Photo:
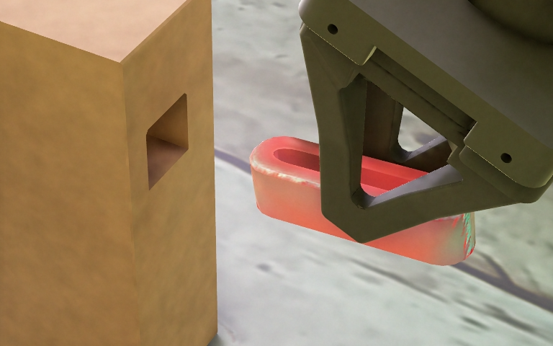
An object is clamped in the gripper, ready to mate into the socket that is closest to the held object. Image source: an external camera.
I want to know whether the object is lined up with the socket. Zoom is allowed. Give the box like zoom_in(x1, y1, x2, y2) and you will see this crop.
zoom_in(70, 0, 360, 290)
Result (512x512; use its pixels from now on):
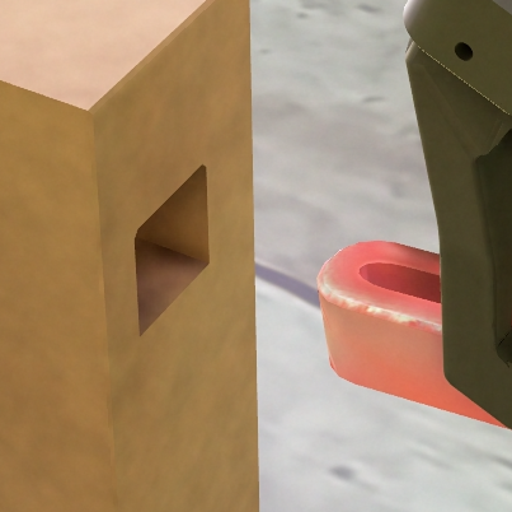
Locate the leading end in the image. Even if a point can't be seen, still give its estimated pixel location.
(330, 299)
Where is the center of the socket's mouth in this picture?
(172, 248)
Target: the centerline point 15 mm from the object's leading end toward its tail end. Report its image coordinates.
(412, 321)
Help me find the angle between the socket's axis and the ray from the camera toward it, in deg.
64.5°
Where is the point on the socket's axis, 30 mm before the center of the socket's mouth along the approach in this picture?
(332, 306)
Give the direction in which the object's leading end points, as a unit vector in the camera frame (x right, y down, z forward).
[-0.86, -0.24, 0.45]
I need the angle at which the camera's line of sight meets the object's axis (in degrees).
62.9°
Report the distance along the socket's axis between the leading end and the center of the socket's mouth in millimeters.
29.7 mm
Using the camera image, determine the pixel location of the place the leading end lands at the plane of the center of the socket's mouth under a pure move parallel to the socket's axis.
(172, 241)
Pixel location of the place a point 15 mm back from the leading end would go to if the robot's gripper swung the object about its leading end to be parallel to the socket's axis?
(413, 329)
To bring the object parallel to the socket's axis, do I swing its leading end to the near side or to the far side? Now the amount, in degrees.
near side, 5.2°
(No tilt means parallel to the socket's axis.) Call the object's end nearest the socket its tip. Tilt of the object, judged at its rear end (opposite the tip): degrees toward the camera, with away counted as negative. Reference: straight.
5.2°
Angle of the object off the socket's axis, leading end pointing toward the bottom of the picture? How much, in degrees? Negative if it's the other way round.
3.9
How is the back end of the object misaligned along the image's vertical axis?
Tilted up
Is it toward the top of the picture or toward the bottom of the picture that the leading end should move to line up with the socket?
down
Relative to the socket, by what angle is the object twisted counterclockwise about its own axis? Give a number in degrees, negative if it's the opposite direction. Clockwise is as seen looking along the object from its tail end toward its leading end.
3.2
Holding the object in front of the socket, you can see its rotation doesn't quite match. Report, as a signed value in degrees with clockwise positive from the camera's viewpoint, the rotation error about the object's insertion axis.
-3.2 degrees
